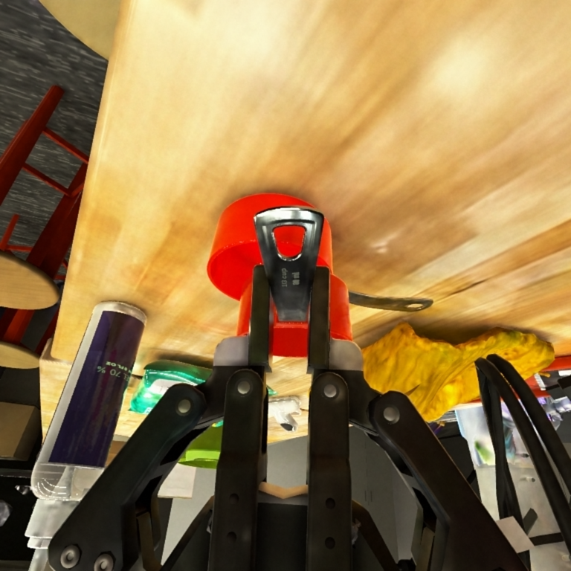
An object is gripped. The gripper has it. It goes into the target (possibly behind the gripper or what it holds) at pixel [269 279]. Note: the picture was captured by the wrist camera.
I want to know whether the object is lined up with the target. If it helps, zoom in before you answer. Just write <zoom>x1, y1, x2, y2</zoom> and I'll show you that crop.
<zoom>160, 130, 420, 390</zoom>
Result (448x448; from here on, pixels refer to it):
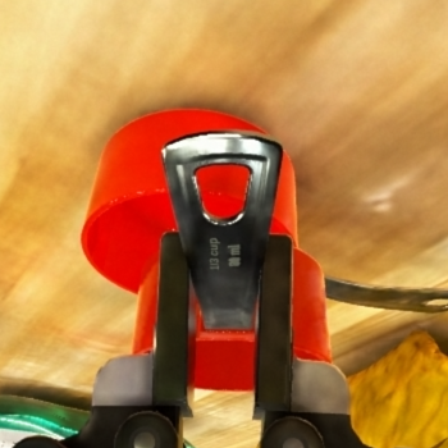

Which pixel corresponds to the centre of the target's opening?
(189, 256)

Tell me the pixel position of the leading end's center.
(232, 273)

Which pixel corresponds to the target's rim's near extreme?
(190, 193)

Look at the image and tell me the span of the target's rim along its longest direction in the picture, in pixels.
206 px

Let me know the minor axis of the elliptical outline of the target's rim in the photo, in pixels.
109 px

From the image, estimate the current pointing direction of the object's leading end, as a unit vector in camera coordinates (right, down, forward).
[0.03, -0.91, 0.41]

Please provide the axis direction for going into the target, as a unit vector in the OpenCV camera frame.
[0.06, -0.86, 0.51]

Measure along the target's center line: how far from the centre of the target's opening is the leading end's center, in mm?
5.7 mm

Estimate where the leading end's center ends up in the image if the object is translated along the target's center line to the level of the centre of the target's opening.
(232, 259)

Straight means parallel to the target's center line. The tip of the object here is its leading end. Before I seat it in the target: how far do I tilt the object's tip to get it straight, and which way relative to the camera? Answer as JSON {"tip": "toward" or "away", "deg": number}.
{"tip": "away", "deg": 7}

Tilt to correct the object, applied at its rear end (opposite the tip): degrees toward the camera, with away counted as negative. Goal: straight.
7°

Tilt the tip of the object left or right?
Right

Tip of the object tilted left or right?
Left

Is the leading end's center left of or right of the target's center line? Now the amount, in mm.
right, 14.7 mm

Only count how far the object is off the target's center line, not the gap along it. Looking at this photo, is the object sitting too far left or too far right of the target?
It's sitting too far right.

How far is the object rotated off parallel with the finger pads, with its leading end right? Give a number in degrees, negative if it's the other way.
0
